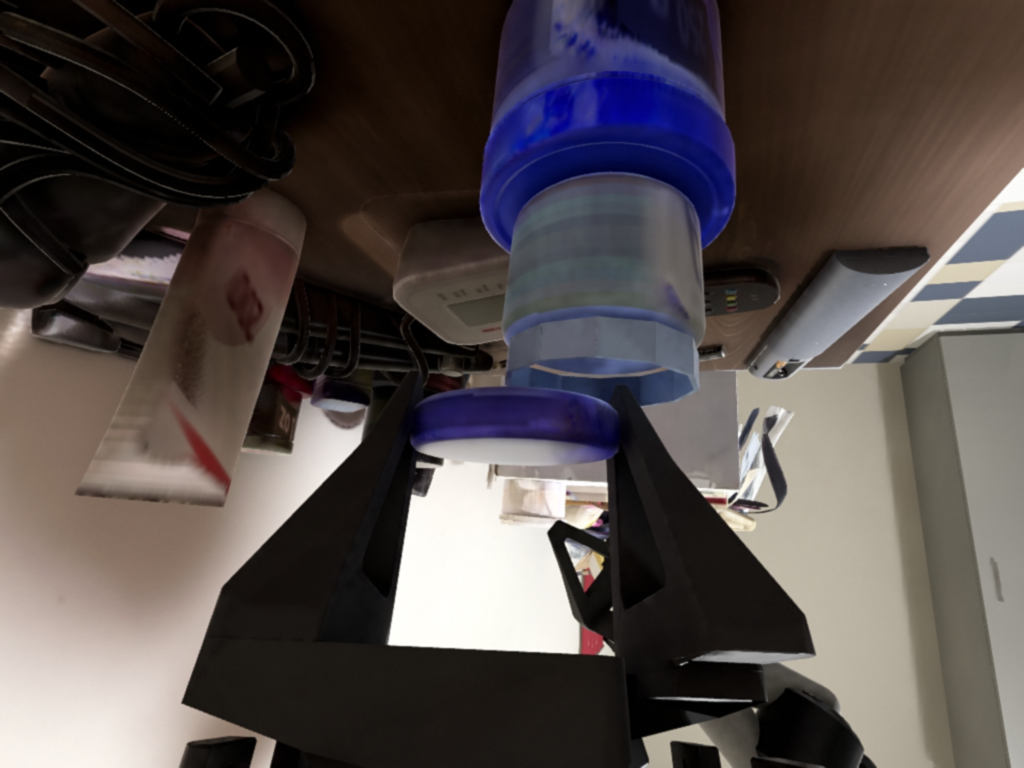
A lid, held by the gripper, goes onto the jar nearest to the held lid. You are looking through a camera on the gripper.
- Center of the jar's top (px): [597, 387]
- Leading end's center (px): [517, 410]
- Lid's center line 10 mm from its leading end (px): [516, 443]
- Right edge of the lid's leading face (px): [616, 413]
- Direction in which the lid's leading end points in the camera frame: [0.05, -0.96, 0.28]
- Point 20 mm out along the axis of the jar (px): [595, 458]
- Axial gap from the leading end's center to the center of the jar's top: 7 mm
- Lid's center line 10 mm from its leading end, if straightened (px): [515, 443]
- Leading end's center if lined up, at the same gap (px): [597, 410]
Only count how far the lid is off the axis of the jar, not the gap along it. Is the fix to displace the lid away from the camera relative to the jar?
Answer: No
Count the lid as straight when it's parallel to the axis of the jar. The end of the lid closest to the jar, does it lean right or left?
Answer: It leans left.
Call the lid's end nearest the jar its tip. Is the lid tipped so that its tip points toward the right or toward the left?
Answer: Its tip points toward the left.
